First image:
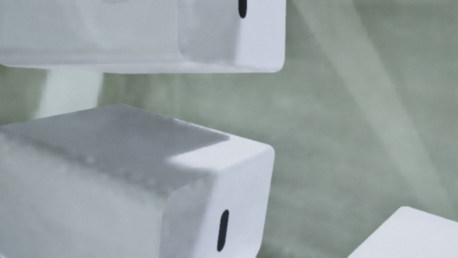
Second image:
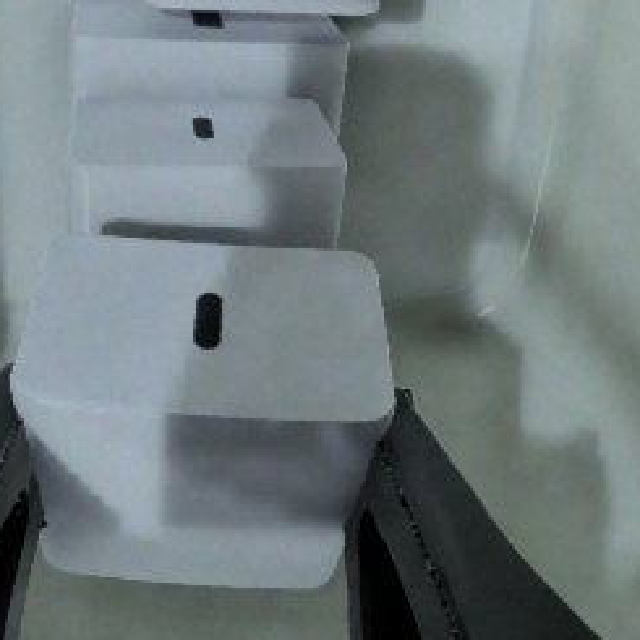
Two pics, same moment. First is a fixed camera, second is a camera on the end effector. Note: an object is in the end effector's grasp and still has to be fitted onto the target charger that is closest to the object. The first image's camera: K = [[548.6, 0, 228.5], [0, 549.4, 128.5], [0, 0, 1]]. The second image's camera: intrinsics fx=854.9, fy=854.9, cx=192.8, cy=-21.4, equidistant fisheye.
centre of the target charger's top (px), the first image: (139, 135)
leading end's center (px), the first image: (146, 69)
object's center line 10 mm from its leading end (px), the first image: (146, 17)
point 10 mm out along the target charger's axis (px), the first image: (143, 86)
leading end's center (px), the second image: (204, 351)
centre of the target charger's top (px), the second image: (204, 293)
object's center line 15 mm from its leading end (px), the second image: (198, 441)
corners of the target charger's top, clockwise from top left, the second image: (71, 165), (346, 165), (314, 394), (77, 398)
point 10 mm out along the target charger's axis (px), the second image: (210, 334)
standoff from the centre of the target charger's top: 13 mm
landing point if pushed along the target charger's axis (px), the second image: (196, 296)
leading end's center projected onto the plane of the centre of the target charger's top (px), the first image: (140, 134)
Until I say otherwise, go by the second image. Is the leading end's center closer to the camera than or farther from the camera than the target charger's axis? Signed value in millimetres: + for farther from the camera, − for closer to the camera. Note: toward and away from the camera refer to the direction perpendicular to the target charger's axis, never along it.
0
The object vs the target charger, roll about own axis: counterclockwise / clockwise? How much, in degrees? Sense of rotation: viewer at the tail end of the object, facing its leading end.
0°
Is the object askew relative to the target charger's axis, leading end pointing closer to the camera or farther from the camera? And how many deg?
10° closer
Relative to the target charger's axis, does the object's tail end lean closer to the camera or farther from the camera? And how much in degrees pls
10° farther
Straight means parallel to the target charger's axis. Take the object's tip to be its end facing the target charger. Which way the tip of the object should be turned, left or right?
It should be turned to the left.
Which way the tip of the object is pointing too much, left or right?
It points too much to the right.
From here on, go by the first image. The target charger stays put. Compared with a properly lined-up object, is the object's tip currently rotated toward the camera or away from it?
The tip is rotated 12° toward the camera.
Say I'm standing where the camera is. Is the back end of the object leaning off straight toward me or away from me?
Away
